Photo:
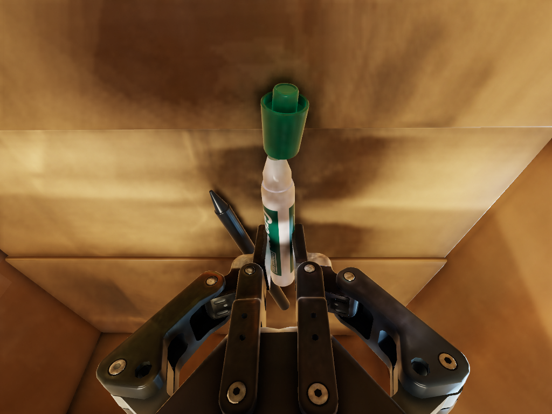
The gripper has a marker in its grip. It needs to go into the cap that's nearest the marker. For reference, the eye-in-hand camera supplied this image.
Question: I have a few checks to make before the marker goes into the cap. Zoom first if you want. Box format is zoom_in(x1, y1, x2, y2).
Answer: zoom_in(200, 100, 330, 230)
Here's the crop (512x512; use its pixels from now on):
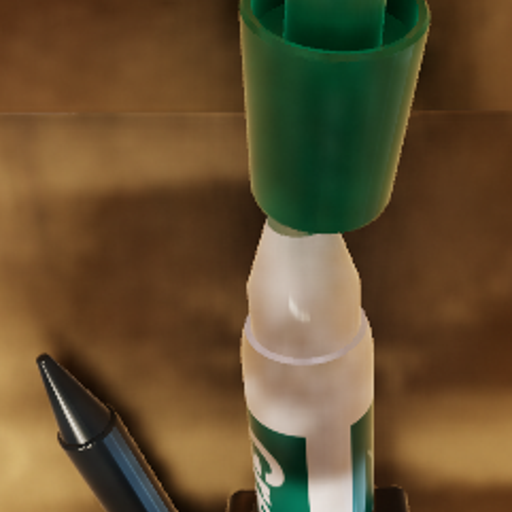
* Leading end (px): (299, 218)
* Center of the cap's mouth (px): (320, 190)
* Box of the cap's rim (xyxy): [257, 152, 383, 230]
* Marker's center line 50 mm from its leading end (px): (315, 492)
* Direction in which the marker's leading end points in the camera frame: [-0.05, -0.71, -0.70]
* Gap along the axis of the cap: 5.5 mm
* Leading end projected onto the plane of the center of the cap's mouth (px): (301, 181)
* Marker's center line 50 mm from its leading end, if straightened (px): (284, 470)
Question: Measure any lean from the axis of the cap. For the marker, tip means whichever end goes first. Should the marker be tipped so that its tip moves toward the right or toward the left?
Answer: Its tip should move toward the right.
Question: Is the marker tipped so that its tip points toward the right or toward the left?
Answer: Its tip points toward the left.
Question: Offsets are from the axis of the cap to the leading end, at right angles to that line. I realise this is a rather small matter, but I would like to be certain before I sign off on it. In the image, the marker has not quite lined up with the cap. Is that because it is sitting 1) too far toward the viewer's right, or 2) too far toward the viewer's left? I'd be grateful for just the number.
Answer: 2
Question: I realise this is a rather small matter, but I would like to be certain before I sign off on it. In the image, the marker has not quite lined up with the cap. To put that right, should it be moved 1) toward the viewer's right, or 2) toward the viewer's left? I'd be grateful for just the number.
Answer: 1
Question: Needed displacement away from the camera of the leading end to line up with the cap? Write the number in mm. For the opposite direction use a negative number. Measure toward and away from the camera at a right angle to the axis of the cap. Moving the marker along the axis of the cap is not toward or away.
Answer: -1.4
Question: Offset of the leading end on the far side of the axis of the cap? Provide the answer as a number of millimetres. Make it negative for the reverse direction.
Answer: 1.4
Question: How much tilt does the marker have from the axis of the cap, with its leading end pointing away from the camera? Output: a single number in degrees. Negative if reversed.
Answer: 4.8
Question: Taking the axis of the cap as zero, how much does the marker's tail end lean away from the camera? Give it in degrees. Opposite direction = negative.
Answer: -4.8
